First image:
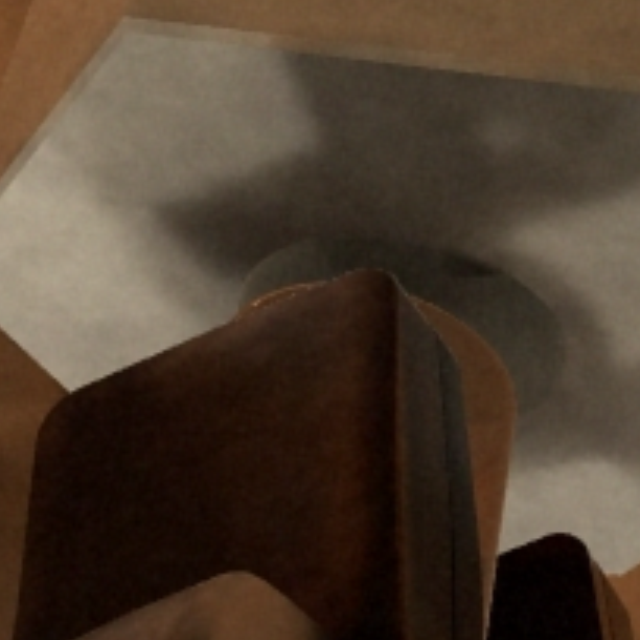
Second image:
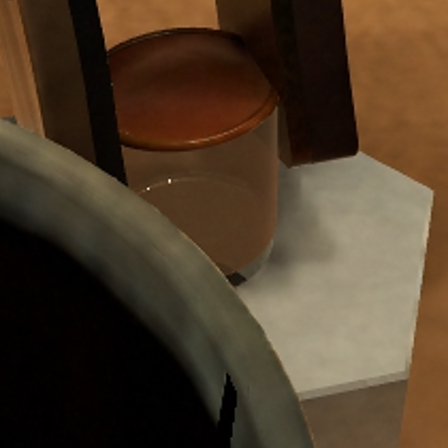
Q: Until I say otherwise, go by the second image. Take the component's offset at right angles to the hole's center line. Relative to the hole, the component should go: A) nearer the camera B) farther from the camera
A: B

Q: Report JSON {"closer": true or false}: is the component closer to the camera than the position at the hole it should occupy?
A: {"closer": true}

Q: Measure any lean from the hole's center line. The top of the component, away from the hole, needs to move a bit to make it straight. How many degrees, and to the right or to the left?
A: 6° to the right

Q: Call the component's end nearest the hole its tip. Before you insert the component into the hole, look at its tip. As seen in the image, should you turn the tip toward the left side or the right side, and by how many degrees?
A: The left side, 6 degrees

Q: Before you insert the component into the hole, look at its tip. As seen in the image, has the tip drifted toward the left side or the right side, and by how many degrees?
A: The right side, 6 degrees

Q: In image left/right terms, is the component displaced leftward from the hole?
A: No
